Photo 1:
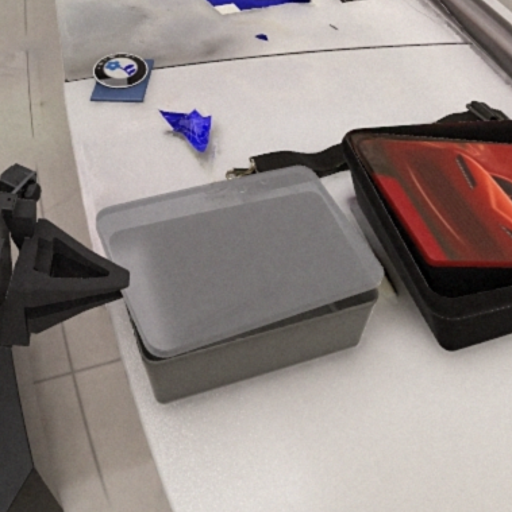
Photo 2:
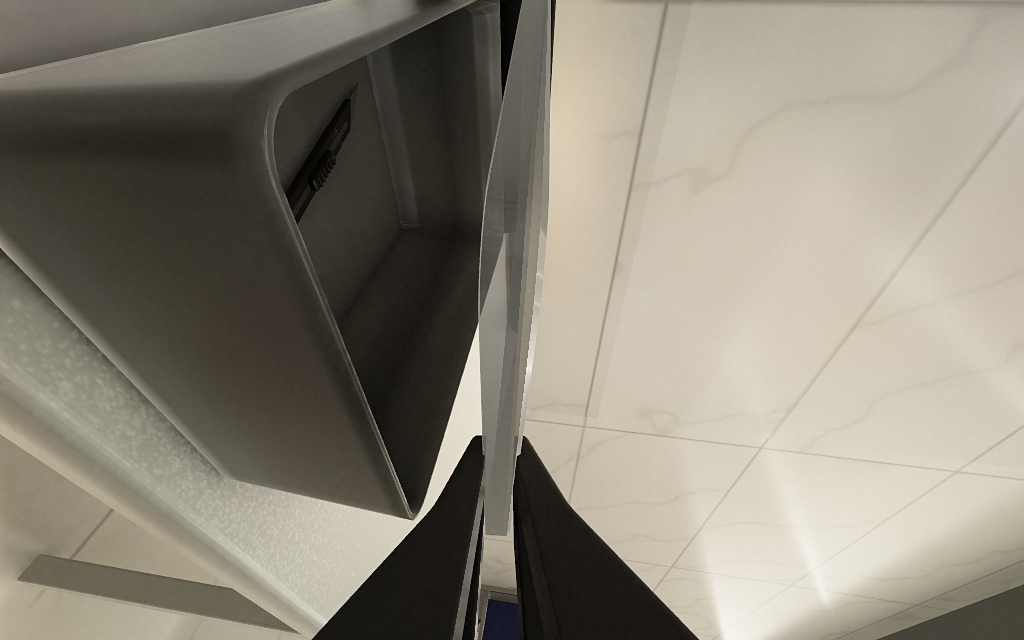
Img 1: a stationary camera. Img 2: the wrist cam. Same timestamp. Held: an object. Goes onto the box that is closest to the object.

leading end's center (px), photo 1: (239, 250)
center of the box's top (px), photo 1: (240, 266)
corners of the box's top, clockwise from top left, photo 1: (106, 233), (317, 188), (384, 300), (144, 367)
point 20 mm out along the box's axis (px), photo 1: (241, 249)
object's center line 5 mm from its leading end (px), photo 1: (239, 246)
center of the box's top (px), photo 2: (463, 216)
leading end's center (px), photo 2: (510, 223)
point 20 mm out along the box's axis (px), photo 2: (511, 219)
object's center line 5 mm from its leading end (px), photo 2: (523, 224)
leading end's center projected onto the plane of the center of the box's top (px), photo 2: (462, 220)
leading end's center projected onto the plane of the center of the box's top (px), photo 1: (238, 267)
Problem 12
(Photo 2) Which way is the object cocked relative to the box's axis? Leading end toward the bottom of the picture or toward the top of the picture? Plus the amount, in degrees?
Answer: up, 0.2°
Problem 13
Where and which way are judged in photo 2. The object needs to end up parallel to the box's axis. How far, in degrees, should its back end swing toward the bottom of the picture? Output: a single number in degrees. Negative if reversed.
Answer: -0.2
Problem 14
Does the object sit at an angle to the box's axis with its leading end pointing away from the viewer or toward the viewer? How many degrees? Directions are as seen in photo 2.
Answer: toward, 5.8°
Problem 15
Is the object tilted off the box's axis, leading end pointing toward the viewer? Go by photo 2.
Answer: yes
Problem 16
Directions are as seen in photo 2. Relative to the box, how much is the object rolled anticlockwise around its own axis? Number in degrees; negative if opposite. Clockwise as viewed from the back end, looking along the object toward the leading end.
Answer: 6.5
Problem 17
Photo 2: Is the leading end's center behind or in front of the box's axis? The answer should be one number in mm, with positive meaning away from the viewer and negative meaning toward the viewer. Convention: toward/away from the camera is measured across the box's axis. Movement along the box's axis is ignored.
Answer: -1.5
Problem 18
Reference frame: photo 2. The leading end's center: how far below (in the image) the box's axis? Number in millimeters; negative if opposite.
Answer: 1.6
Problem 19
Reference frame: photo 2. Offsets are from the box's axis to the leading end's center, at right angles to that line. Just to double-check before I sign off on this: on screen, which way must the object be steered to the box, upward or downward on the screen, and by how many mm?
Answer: Upward, 1.6 mm
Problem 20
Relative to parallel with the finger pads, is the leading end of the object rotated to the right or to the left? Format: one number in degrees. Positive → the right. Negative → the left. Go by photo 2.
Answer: -85.4
